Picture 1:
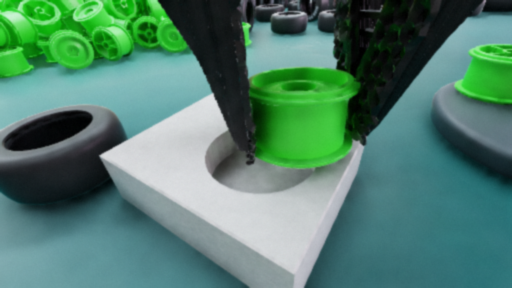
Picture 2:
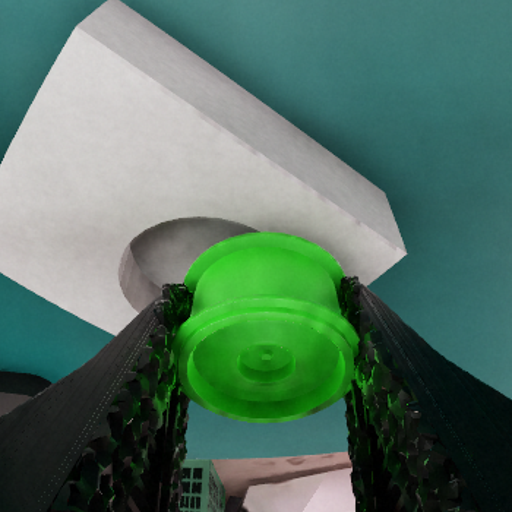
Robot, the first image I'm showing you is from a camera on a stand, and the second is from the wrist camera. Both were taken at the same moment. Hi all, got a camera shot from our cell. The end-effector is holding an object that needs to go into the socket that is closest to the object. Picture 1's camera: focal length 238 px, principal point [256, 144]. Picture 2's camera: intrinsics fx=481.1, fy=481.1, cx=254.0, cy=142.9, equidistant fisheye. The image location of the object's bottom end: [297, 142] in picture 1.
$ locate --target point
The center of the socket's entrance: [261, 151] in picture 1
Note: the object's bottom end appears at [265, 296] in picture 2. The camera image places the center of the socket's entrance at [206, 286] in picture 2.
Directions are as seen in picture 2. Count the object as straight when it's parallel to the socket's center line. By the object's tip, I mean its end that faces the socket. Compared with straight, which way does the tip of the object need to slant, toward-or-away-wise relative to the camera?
Toward the camera
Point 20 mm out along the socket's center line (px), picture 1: [258, 97]
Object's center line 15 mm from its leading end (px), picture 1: [298, 100]
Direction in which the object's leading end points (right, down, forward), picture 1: [0.07, 0.87, 0.48]
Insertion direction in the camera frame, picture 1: [0.05, 0.81, 0.59]
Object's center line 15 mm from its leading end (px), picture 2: [265, 348]
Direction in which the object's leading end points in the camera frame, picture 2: [0.01, -0.38, 0.92]
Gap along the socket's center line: 2.4 mm
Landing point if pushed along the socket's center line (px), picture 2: [265, 287]
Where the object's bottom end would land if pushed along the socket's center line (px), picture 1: [296, 148]
